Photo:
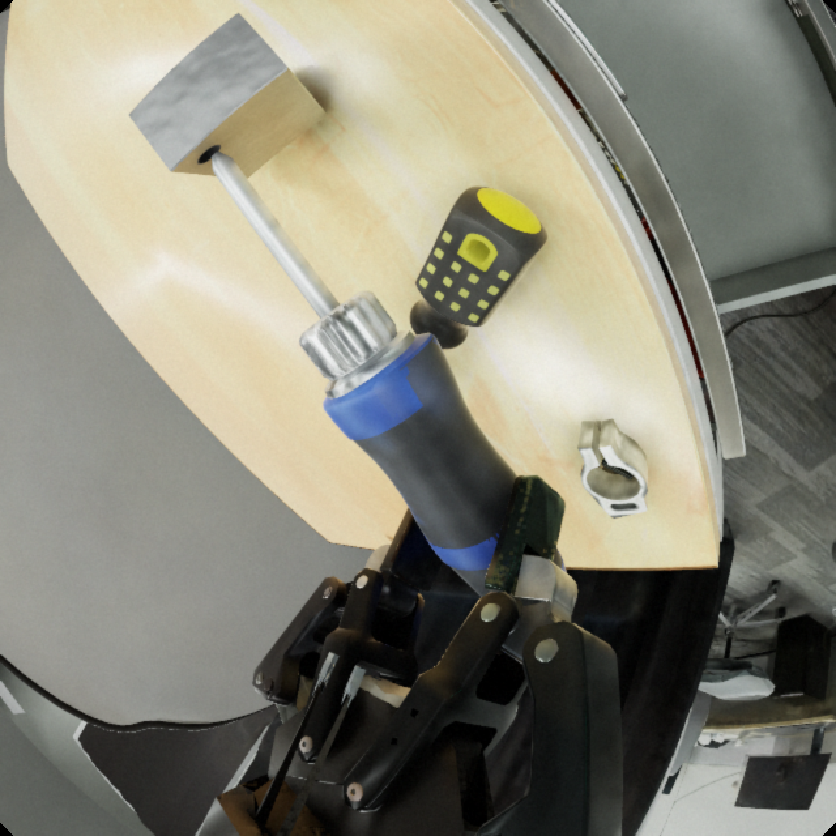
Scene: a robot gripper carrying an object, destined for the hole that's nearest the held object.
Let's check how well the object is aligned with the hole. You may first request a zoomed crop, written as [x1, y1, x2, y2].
[150, 120, 290, 260]
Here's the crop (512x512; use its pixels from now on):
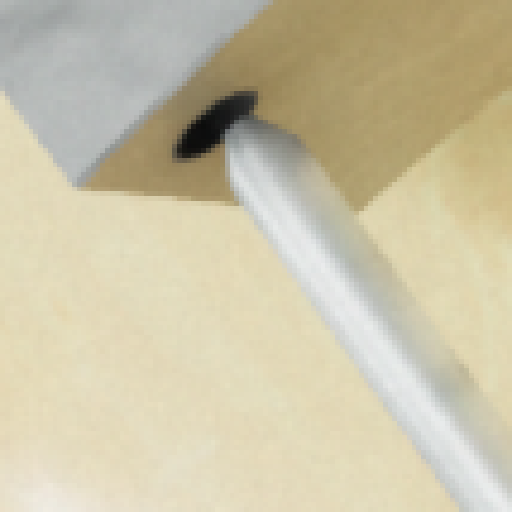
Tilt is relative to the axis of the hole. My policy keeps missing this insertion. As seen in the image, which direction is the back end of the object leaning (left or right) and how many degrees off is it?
Left, 3.1 degrees
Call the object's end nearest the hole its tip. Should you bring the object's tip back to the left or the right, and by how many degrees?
The left, 3.1°
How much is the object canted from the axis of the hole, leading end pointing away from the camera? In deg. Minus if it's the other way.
5.6
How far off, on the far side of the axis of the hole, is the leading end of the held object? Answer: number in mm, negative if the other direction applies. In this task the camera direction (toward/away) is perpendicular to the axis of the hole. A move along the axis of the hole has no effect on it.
-4
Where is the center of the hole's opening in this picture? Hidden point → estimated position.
(215, 125)
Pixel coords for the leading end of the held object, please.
(241, 128)
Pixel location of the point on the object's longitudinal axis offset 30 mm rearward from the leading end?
(439, 418)
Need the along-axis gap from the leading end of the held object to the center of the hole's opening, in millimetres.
3 mm
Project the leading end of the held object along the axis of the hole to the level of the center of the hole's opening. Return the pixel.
(219, 100)
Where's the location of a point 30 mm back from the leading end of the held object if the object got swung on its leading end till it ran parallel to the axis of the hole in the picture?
(462, 410)
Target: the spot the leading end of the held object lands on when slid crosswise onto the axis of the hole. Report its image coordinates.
(236, 152)
